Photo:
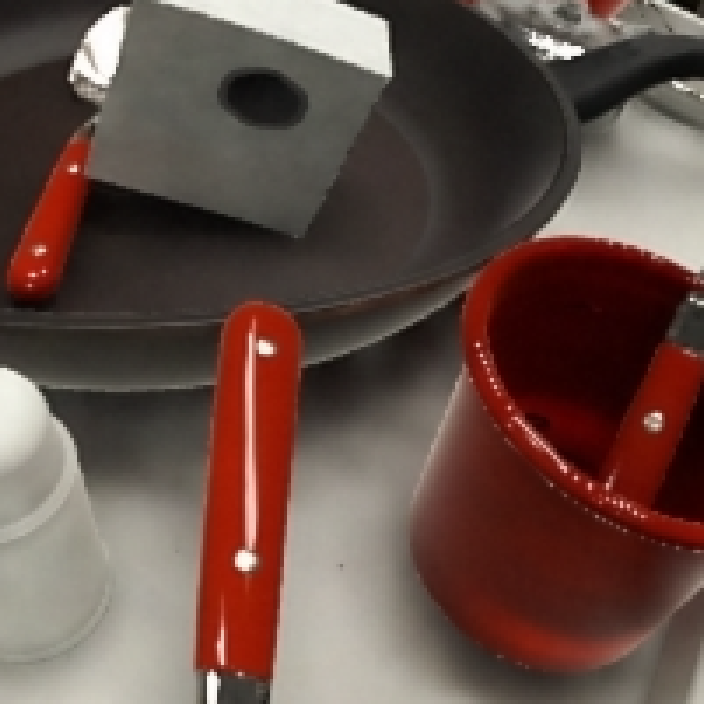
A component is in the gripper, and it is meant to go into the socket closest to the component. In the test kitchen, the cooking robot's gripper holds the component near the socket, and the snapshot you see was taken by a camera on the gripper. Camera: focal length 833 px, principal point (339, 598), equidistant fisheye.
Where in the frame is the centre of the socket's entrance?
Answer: (263, 98)
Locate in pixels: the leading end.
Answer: (265, 309)
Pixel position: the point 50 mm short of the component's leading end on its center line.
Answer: (247, 494)
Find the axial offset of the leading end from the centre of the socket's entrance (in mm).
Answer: 105 mm
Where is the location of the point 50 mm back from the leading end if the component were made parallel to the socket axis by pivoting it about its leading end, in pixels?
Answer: (248, 489)
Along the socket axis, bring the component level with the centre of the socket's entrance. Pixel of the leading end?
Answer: (289, 95)
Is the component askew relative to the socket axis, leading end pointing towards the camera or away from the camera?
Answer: Towards
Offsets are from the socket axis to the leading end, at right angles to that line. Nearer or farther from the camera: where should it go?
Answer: farther
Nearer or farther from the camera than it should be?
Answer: nearer
